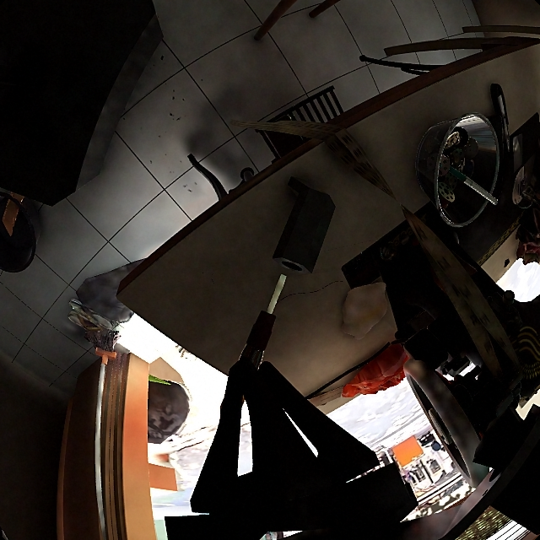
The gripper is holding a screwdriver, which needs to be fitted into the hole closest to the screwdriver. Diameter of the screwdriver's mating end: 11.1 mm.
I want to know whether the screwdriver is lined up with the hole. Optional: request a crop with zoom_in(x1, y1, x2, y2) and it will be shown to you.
zoom_in(240, 230, 340, 330)
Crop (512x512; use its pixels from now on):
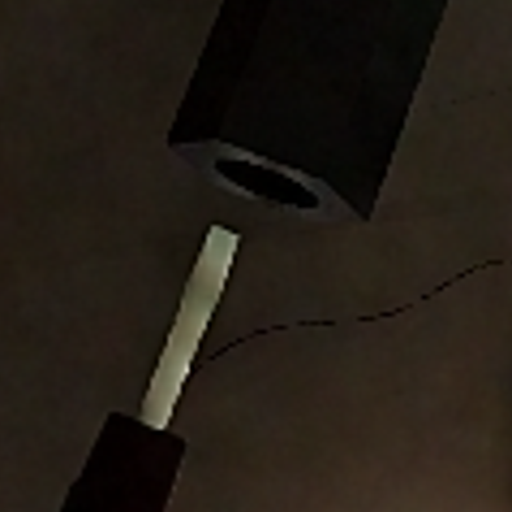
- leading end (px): (226,230)
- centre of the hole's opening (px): (265,183)
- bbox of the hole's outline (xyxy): [212, 158, 319, 207]
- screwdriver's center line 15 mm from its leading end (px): (174,362)
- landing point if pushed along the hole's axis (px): (246,179)
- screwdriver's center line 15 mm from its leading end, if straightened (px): (174,362)
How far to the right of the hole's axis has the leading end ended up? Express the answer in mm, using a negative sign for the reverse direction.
-2.1
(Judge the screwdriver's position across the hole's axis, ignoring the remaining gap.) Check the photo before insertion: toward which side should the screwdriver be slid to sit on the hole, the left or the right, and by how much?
The right, 2.1 mm
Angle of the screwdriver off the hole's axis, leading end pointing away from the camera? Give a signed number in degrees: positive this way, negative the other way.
-4
